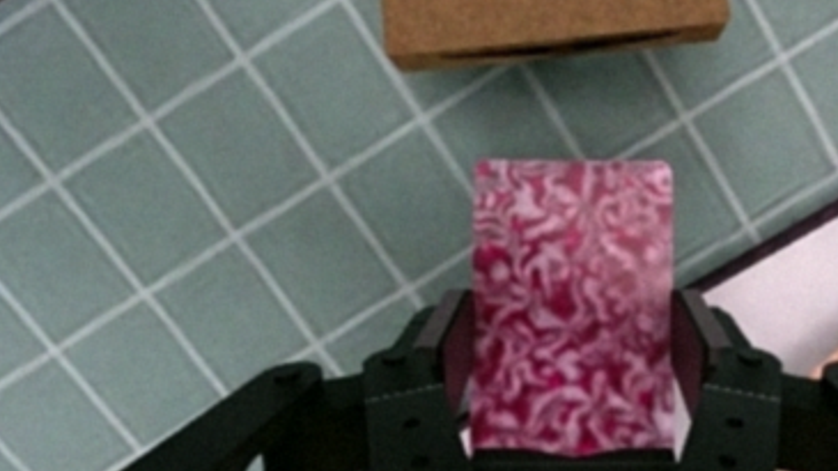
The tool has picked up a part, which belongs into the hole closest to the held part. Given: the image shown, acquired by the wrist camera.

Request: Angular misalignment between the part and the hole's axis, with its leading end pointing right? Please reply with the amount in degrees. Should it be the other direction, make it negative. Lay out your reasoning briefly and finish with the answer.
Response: Leading end at [573, 160]
50 mm back along its center line: [572, 337]
If it were straight, that would be at [592, 336]
The difference has a component of 20.2 px left
At about 3.59 px/mm, that's 20.2 / 3.59 = 5.6 mm
Its rear end leans asin(5.6 / 50) = 6° that way, so its leading end points right
=> 6
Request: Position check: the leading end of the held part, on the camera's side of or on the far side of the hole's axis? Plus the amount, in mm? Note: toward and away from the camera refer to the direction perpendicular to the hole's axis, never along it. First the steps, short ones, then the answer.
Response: Leading end at [573, 160], hole at [561, 48]
Gap along the axis ≈ 24.8 mm
Pushed straight in, it lands at [564, 77]
Its miss has a component of 29.2 px away from the camera
Scale that way ≈ 1.36 px/mm
Offset = 29.2 / 1.36 = 21.5 mm
=> far side, 21.5 mm
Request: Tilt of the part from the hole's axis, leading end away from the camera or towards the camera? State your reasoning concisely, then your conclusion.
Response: If it were straight, the part would be seen about 79° from end-on
It's seen about 81° from end-on
Its rear end leans 81 - 79 = 2° away from the camera, so its leading end points towards the camera
=> towards
